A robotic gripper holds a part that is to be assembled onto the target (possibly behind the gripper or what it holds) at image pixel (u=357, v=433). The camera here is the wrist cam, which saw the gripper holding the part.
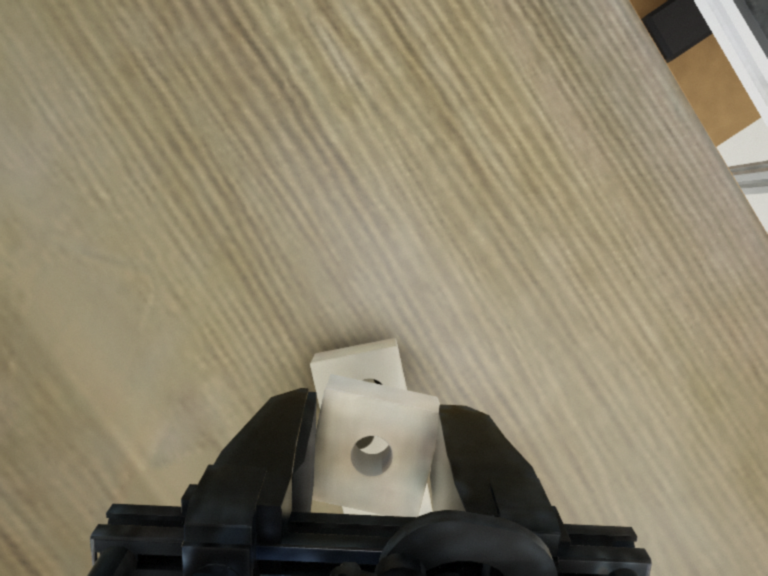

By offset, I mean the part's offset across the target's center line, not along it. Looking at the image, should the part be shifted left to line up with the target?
Yes

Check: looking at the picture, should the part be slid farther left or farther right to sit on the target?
Farther left

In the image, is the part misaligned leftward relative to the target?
No

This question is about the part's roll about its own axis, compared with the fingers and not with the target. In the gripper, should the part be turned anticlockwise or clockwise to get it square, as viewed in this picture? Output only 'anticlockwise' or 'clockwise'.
anticlockwise
